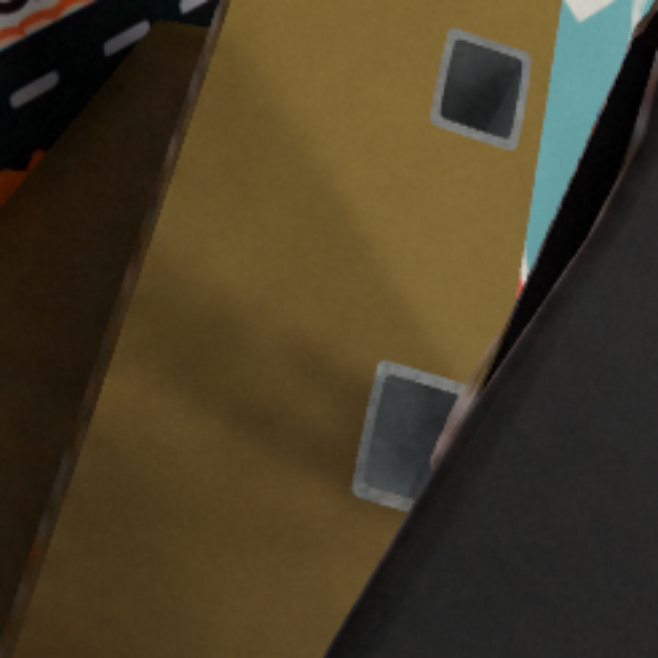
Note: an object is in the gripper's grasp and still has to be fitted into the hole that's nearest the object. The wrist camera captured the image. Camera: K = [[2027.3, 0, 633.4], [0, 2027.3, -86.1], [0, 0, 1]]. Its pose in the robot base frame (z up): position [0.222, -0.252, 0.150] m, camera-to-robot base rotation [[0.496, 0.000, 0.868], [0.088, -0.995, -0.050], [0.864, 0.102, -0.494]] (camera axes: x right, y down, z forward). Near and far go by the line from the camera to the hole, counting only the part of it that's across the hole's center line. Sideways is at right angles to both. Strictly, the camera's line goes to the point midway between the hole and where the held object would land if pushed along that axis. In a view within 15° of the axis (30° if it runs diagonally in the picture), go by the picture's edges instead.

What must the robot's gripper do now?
Roll the object 12.2° counterclockwise, as seen from its rear end. Move the object 5.5 mm left and 2.4 mm away from the camera. Then slide it straight in.
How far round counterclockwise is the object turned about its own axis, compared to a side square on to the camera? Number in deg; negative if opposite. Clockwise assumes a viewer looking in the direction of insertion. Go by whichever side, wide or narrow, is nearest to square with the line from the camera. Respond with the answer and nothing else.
9.2
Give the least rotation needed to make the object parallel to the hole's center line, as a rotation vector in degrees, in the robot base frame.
[-1, -1, 0]
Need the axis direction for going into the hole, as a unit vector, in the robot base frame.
[0.36, -0.75, -0.56]
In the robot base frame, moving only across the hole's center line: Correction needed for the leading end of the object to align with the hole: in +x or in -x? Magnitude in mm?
0.0 mm
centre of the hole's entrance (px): (416, 439)
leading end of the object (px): (476, 455)
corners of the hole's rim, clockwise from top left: (385, 372), (467, 397), (448, 509), (361, 484)
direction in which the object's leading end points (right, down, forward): [-0.39, 0.68, 0.62]
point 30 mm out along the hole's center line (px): (524, 254)
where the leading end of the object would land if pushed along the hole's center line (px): (455, 489)
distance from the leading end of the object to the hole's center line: 6.0 mm
